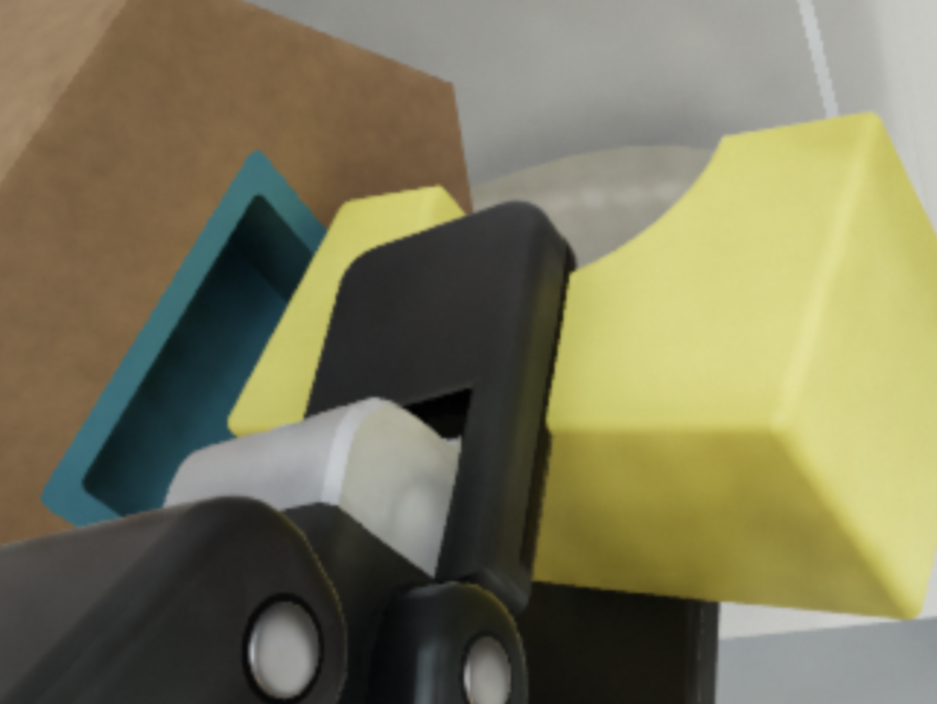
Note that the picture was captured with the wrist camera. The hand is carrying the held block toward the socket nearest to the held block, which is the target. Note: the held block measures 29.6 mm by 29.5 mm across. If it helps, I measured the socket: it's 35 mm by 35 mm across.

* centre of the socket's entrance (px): (269, 420)
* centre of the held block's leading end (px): (369, 389)
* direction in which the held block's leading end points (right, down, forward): [-0.76, 0.00, 0.65]
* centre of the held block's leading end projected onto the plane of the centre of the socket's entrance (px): (324, 379)
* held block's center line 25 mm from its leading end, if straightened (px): (561, 433)

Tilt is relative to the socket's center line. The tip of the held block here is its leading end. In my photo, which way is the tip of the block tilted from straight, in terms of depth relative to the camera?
Away from the camera

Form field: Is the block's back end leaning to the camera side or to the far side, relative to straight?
The back end leans 8° to the camera side.

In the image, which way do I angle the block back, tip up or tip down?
Tip up

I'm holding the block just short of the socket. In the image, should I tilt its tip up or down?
Up

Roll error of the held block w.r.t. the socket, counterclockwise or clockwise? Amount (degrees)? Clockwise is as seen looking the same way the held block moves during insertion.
clockwise, 3 degrees

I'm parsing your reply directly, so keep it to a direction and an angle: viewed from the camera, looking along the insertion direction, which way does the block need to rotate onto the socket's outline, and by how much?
counterclockwise 3°

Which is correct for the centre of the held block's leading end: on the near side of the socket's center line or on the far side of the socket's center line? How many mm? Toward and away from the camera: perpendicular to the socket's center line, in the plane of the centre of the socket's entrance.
far side, 7 mm
